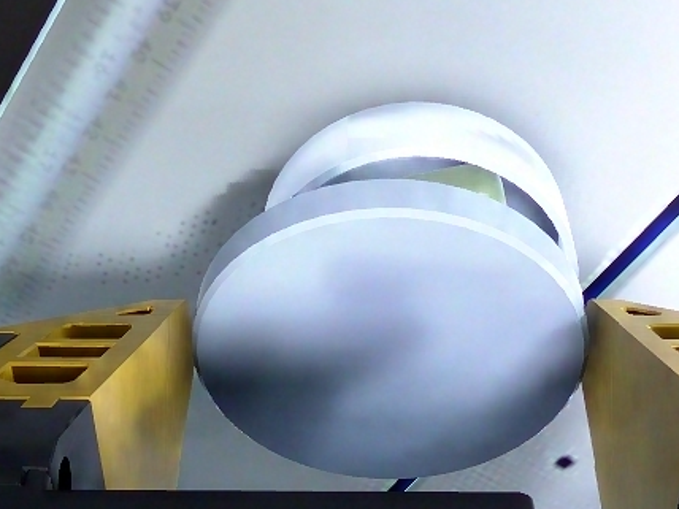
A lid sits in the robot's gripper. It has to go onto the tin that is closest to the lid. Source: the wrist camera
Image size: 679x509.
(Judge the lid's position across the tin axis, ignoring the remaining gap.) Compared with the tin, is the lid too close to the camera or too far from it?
Too close
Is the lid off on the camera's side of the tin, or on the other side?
the camera's side
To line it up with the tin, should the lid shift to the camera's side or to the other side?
the other side
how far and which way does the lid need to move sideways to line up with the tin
5.1 mm right
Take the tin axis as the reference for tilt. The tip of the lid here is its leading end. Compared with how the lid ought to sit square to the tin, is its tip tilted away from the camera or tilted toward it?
Toward it
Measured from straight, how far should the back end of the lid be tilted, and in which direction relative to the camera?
9.8°, toward the camera
